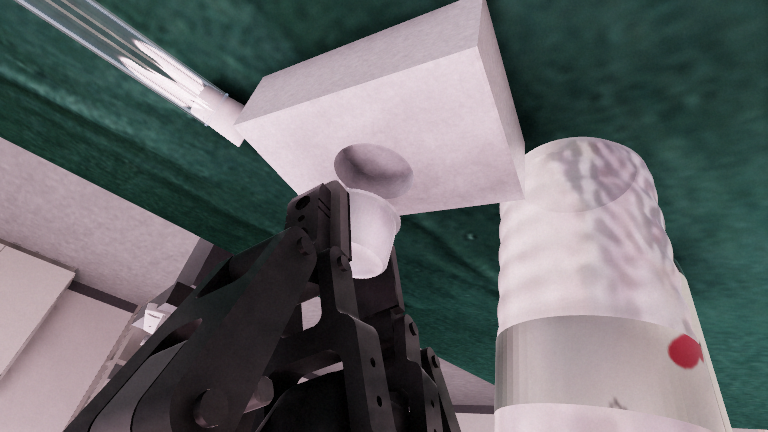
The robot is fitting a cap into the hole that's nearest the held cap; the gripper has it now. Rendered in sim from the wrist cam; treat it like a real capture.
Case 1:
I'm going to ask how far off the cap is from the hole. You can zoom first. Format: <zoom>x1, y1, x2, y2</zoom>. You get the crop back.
<zoom>270, 110, 440, 280</zoom>
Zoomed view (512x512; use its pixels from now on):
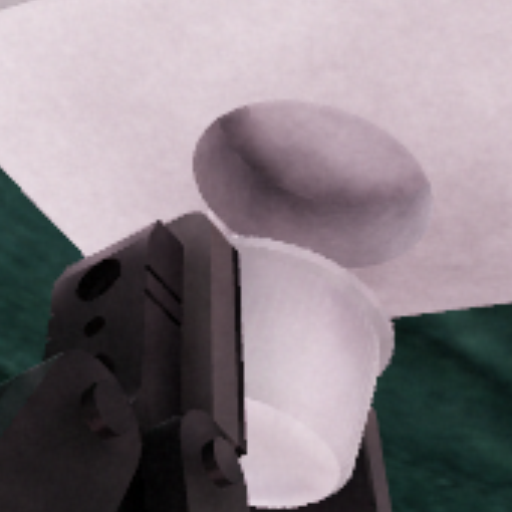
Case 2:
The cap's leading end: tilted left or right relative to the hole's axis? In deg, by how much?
Right, 1 degree
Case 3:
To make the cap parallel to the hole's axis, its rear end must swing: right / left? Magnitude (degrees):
Right, 1 degree
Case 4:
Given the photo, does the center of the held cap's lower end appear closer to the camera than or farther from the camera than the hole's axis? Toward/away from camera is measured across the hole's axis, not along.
Farther
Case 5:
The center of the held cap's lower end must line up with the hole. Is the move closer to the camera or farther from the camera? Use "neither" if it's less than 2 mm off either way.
Closer
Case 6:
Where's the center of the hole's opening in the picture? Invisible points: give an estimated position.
(311, 191)
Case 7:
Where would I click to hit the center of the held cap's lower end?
(273, 318)
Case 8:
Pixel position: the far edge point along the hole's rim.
(291, 261)
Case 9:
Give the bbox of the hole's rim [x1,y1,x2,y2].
[193, 100, 433, 268]
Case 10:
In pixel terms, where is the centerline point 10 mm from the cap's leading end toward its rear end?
(254, 376)
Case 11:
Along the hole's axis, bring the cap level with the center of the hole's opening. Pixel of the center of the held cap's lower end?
(303, 214)
